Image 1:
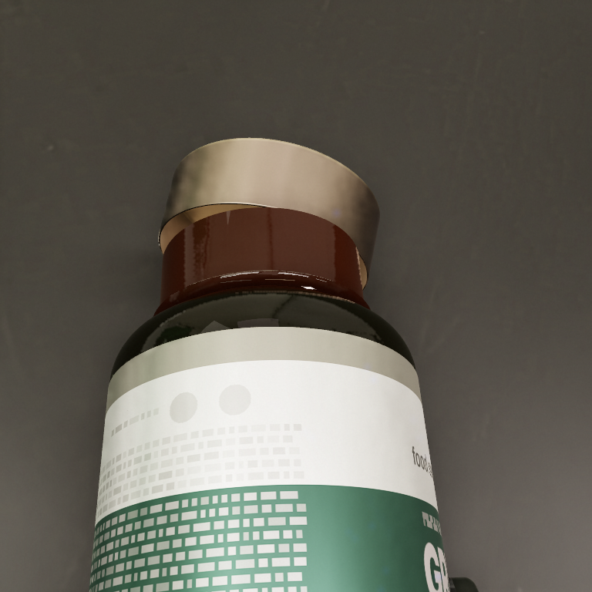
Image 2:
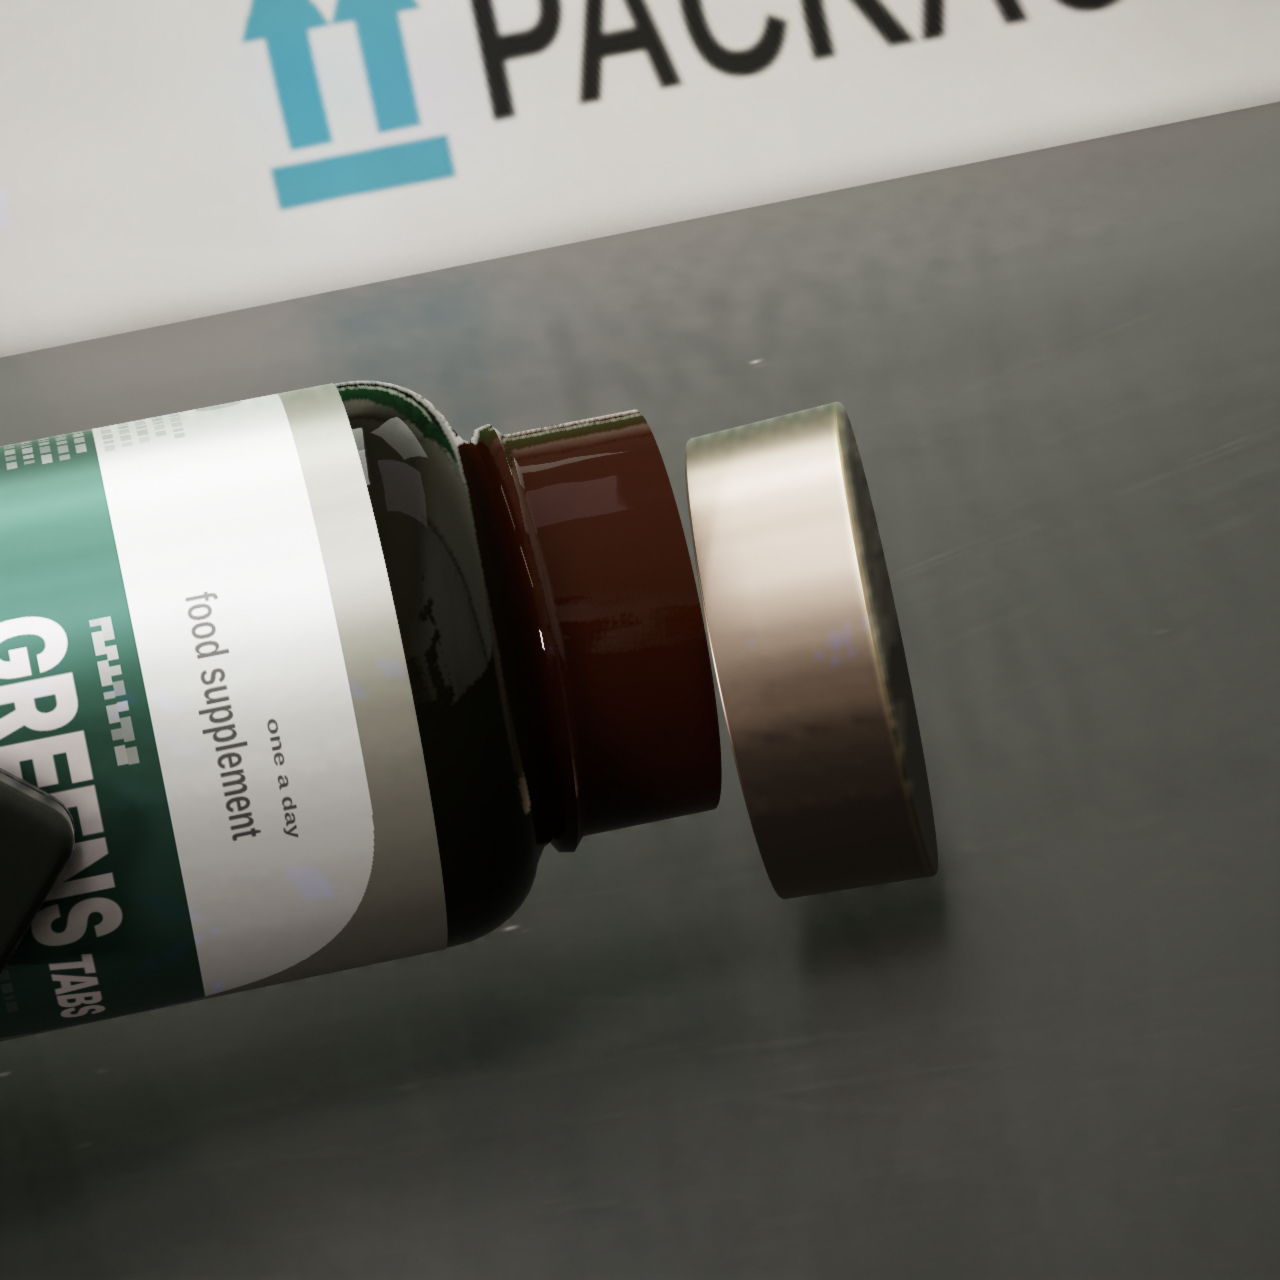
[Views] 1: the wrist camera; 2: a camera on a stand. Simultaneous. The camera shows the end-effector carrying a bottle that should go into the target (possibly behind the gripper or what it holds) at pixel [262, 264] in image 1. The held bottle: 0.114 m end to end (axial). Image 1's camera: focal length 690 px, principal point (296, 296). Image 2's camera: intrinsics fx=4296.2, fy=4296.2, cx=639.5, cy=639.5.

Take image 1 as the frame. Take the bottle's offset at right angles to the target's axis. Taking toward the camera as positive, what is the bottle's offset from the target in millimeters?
8.6 mm

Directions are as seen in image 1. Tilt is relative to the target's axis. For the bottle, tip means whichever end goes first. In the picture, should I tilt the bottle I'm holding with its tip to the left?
No

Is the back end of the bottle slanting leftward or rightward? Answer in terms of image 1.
It slants rightward.

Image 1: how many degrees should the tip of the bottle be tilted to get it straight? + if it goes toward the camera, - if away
+6°

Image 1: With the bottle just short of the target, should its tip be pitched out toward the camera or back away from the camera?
Out toward the camera

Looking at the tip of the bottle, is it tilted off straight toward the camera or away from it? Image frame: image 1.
Away
